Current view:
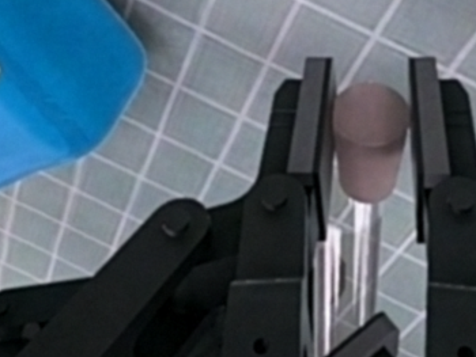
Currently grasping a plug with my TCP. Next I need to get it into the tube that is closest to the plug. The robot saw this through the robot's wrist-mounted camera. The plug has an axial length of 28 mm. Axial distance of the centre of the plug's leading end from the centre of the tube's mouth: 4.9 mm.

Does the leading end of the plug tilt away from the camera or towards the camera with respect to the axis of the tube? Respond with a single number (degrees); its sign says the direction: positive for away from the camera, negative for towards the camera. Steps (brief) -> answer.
Leading end at (367, 179)
20 mm back along its center line: (369, 131)
If it were straight, that would be at (369, 127)
The difference has a component of 3.3 px towards the camera
At about 3.15 px/mm, that's 3.3 / 3.15 = 1.0 mm
Its rear end leans asin(1.0 / 20) = 3° that way, so its leading end points away from the camera
Final answer: 3
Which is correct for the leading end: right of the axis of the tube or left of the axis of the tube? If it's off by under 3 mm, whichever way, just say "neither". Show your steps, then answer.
Leading end at (367, 179), tube at (348, 198)
Gap along the axis ≈ 4.9 mm
Pushed straight in, it lands at (366, 190)
Its miss has a component of 17.6 px right
Scale that way ≈ 3.72 px/mm
Offset = 17.6 / 3.72 = 4.7 mm
Final answer: Right
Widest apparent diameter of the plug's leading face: 59 px
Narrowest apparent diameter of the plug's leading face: 51 px
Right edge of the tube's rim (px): (380, 200)
